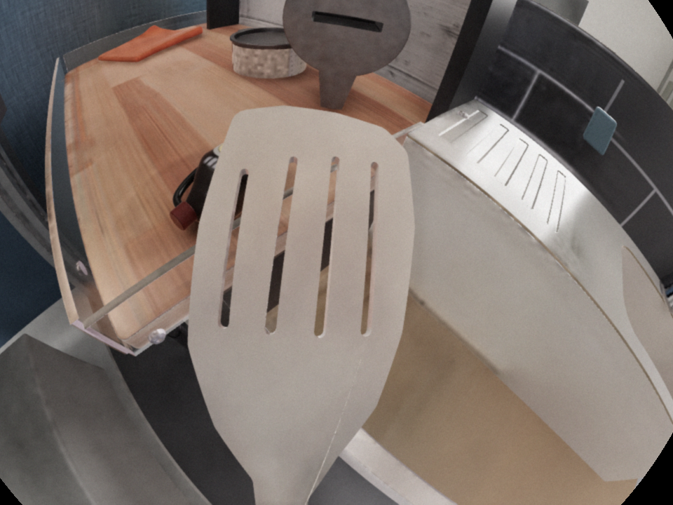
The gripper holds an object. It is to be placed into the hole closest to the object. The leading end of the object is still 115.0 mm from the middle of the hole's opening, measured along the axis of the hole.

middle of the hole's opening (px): (347, 21)
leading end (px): (323, 113)
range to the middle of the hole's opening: 16.7 cm
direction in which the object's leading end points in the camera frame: [0.08, -0.96, 0.28]
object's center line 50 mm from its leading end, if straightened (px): (303, 411)
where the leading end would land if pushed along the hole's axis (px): (331, 19)

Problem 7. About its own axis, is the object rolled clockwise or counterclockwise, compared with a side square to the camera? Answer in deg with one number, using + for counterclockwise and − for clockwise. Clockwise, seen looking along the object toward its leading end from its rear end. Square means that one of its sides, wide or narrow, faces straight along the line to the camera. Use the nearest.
-6

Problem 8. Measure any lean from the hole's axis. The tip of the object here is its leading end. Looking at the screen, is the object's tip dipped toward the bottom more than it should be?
No

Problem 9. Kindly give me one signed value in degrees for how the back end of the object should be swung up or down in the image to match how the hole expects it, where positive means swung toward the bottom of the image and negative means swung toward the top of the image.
-19°

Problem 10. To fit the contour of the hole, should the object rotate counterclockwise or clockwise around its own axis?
counterclockwise

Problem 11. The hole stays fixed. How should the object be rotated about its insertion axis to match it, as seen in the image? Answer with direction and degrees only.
counterclockwise 3 degrees

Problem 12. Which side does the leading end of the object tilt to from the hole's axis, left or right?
right

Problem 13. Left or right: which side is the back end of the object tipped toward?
Left
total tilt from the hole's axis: 20°
